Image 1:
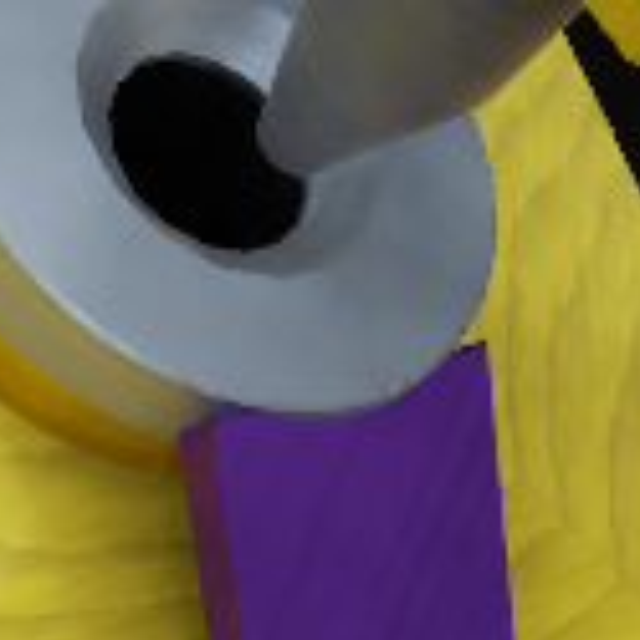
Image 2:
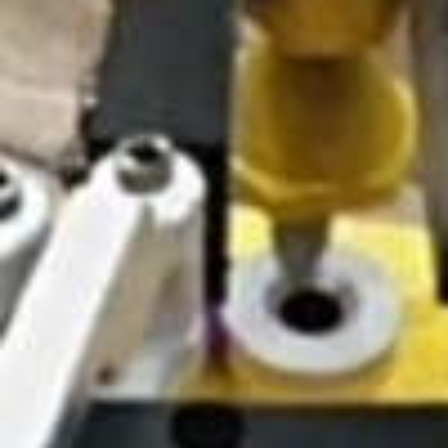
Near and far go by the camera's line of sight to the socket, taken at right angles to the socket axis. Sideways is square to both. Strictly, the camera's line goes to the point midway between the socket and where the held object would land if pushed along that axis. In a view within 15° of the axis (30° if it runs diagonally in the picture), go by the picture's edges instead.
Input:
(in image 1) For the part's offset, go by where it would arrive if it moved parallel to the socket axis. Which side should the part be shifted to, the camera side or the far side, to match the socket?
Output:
The far side, 1.4 mm.

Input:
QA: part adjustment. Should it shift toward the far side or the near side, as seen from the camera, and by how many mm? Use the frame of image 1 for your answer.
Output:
Far side, 1.4 mm

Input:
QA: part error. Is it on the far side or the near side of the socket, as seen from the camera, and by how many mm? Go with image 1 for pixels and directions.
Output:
Near side, 1.4 mm

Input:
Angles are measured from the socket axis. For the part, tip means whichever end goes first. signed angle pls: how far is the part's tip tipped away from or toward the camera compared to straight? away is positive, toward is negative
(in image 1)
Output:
-4°

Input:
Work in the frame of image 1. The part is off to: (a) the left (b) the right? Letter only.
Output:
b

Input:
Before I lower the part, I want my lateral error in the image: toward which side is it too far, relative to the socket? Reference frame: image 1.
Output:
The right.

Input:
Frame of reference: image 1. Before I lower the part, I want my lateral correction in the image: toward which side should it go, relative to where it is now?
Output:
The left.
